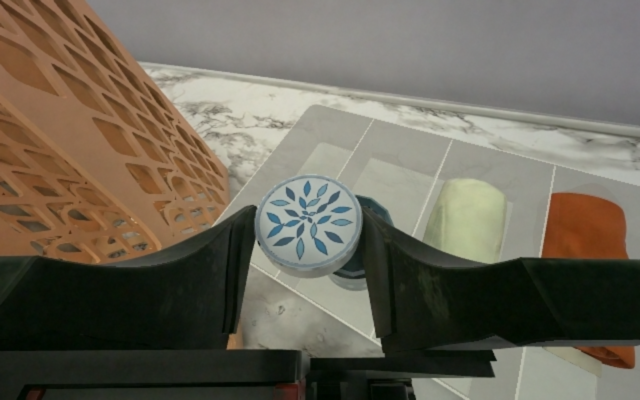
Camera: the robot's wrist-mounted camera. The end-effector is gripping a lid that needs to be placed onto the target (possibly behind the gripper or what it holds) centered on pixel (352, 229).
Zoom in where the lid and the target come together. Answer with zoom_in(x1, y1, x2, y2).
zoom_in(190, 130, 450, 390)
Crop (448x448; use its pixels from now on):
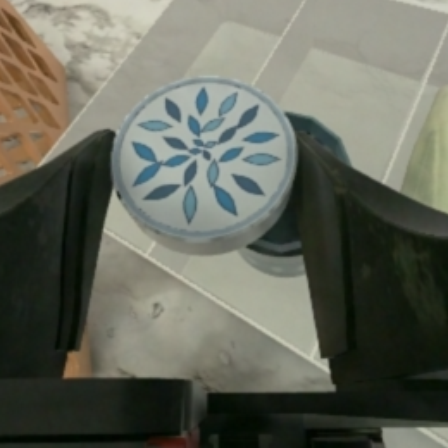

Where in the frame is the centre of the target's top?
(279, 171)

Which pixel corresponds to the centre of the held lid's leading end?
(207, 168)

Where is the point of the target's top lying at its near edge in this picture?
(302, 241)

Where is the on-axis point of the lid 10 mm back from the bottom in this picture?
(204, 155)

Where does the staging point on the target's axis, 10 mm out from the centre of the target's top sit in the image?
(278, 161)

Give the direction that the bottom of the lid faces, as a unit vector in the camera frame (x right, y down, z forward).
[0.05, 0.54, 0.84]

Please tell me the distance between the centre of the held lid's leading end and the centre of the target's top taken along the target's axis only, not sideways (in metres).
0.0143

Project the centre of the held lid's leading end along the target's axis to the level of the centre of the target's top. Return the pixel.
(213, 182)

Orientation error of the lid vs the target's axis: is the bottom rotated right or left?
Left

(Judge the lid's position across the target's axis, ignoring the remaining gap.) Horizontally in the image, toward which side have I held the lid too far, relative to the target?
The left.
